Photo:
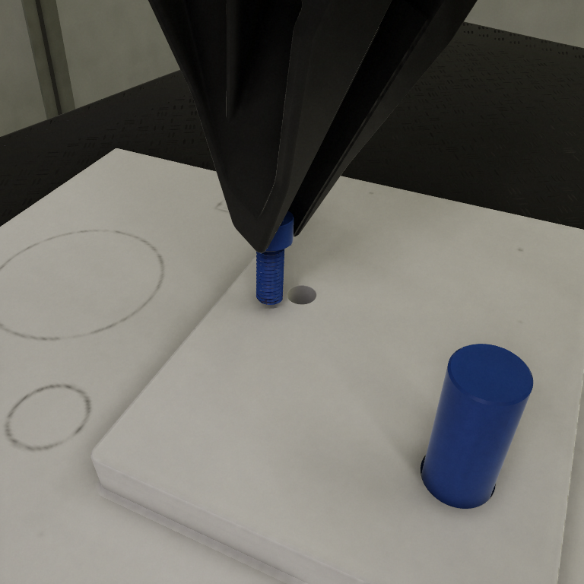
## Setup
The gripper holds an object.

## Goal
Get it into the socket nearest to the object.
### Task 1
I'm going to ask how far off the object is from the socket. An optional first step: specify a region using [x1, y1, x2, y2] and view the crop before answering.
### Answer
[200, 230, 350, 380]
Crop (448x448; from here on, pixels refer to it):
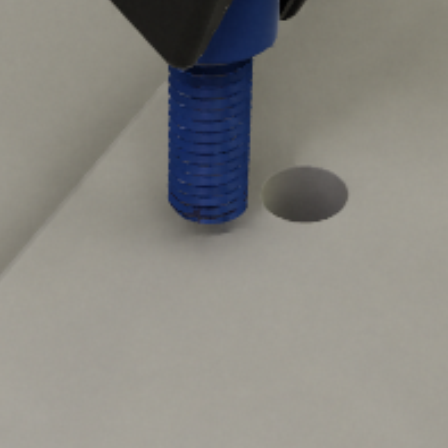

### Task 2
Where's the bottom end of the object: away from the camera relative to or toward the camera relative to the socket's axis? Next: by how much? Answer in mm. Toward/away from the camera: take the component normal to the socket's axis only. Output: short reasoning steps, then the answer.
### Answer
Bottom at (207, 201), socket at (304, 192)
Gap along the axis ≈ 2.1 mm
Pushed straight in, it lands at (208, 216)
Its miss has a component of 22.2 px toward the camera
Scale that way ≈ 6.27 px/mm
Offset = 22.2 / 6.27 = 3.5 mm
=> 3.5 mm toward

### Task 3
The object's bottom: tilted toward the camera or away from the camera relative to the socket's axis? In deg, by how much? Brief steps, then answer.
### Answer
If it were straight, the object would be seen about 49° from end-on
It's seen about 54° from end-on
Its back end leans 54 - 49 = 5° away from the camera, so its bottom points toward the camera
=> 5° toward
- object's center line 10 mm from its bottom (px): (208, 120)
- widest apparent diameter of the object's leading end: 80 px
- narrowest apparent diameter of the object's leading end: 46 px
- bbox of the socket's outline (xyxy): [261, 165, 347, 220]
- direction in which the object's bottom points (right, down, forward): [-0.03, 0.82, 0.57]
